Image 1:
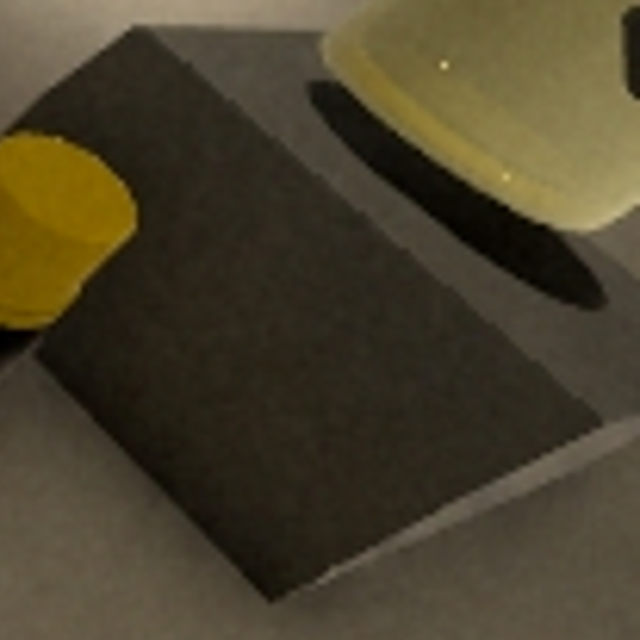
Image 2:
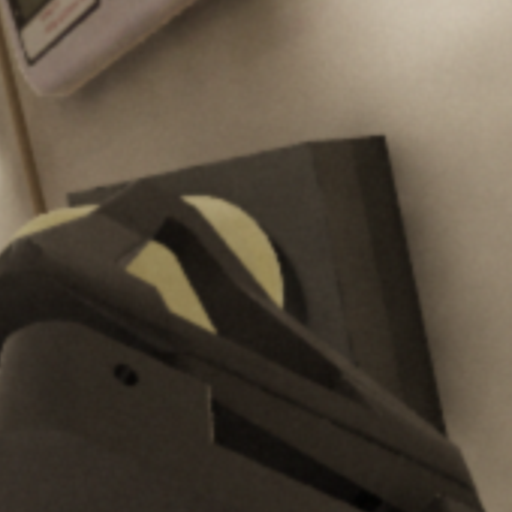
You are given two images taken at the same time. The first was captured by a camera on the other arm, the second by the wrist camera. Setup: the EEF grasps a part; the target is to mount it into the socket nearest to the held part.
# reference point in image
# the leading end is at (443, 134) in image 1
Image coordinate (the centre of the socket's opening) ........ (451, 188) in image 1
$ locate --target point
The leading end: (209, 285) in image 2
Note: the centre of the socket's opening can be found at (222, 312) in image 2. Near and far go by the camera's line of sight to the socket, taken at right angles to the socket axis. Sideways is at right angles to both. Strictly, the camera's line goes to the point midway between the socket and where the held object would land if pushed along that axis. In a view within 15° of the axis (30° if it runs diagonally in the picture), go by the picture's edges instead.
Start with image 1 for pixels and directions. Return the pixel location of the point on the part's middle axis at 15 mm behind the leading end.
(535, 73)
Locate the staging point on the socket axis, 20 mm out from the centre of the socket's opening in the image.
(579, 110)
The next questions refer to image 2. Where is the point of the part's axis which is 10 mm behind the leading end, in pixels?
(183, 291)
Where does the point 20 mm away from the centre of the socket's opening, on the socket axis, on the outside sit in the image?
(170, 329)
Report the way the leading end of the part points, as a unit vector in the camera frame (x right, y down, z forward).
[0.57, 0.10, 0.82]
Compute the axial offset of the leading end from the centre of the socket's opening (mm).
5.2
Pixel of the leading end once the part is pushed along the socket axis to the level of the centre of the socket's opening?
(221, 282)
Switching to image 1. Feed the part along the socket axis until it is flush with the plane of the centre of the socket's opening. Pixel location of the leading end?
(412, 154)
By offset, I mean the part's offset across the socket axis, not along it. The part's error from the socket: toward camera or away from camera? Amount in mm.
Away from camera, 2.2 mm.
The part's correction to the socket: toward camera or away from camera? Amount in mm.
Toward camera, 2.2 mm.
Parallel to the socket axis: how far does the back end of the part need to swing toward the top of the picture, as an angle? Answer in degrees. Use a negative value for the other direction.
-1.3
